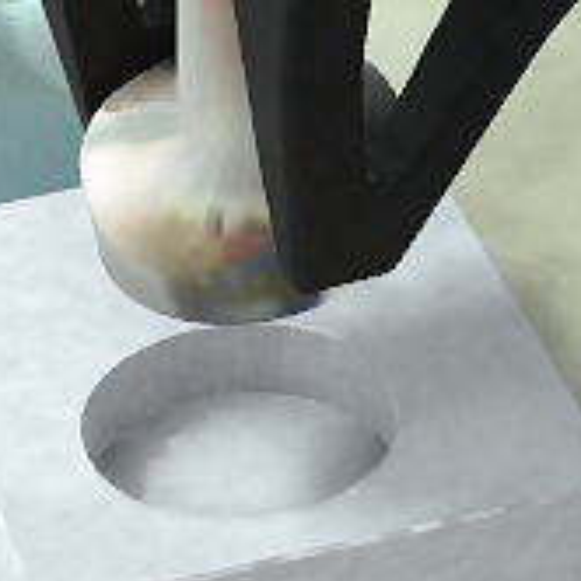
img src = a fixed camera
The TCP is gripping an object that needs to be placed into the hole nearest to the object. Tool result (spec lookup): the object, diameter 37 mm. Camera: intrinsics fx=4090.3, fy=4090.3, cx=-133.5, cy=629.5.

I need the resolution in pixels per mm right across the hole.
8.3
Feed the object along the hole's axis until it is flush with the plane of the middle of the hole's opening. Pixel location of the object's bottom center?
(265, 405)
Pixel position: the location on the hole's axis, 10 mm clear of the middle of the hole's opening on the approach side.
(235, 352)
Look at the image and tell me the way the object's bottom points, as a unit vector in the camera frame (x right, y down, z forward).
[0.22, 0.68, 0.70]
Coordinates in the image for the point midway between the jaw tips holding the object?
(234, 205)
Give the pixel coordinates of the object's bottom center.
(255, 221)
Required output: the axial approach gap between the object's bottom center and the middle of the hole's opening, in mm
27.0
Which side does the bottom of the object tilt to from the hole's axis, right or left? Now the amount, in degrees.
6° right
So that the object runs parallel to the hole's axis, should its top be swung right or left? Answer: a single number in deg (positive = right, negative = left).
6
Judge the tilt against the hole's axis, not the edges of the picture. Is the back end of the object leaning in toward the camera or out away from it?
toward
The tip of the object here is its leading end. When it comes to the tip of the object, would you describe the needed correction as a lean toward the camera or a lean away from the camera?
Toward
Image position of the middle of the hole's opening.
(239, 418)
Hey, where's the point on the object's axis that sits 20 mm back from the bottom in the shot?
(228, 89)
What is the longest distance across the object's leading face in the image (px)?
318
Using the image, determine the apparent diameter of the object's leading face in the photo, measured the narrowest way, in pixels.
204
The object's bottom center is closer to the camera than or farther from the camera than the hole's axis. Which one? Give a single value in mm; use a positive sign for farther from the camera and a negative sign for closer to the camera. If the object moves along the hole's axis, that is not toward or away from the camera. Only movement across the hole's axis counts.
2.3
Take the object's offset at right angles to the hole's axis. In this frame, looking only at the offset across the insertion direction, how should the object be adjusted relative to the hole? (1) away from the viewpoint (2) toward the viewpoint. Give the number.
2
